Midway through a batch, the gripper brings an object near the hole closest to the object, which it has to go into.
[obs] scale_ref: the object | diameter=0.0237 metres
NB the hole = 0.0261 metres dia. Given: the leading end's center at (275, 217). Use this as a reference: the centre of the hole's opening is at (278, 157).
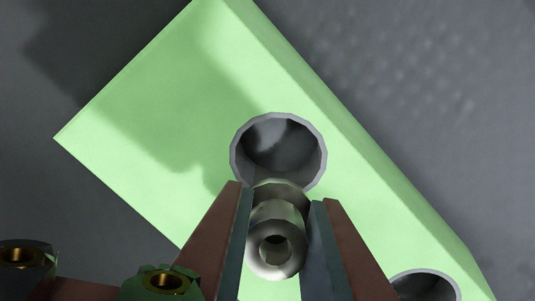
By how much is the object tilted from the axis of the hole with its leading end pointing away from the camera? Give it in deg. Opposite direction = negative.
16.0
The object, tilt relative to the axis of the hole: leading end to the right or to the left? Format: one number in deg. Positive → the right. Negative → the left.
-0.7
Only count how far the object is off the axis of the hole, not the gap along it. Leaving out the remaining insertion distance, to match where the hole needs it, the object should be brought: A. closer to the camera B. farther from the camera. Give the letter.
A
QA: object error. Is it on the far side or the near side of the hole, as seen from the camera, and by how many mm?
Far side, 14.3 mm
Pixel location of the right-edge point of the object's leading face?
(316, 219)
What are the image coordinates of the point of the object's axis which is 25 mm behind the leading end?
(274, 247)
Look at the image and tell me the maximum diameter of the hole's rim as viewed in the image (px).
88 px
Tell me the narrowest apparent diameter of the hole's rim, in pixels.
77 px
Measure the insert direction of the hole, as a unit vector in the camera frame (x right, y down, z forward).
[0.04, -0.43, 0.90]
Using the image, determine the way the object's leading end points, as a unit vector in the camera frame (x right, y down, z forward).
[0.02, -0.16, 0.99]
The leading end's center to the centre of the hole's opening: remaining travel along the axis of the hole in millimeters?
10.8 mm
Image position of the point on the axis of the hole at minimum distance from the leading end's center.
(277, 174)
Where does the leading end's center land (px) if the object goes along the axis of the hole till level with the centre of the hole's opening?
(275, 198)
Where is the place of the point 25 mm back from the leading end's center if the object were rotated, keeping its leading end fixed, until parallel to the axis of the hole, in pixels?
(272, 272)
